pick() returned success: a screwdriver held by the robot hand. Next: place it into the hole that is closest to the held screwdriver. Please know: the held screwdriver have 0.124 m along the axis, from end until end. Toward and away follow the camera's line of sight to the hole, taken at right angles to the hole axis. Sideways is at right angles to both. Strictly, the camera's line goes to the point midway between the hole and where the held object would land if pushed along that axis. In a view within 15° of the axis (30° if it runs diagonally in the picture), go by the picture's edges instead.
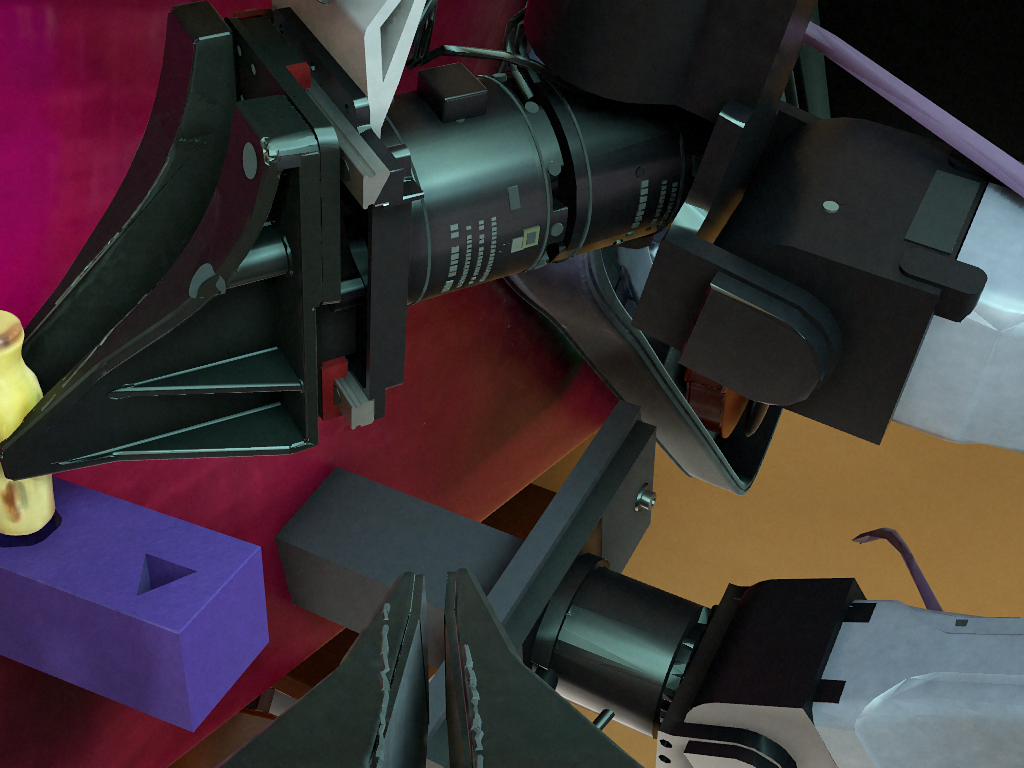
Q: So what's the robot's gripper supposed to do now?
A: Tilt the screwdriver's tail end 8° farther from the camera, pivoting on its leading end. Move the screwdriver 4.7 mm farther from the camera. Then slide it straight in.
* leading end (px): (22, 515)
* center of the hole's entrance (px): (23, 524)
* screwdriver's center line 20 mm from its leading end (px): (12, 464)
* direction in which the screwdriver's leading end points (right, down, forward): [-0.14, 0.77, 0.63]
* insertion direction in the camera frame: [-0.05, 0.84, 0.54]
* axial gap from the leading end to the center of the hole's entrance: 6.7 mm
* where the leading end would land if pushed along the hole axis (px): (26, 534)
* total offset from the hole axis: 4.8 mm
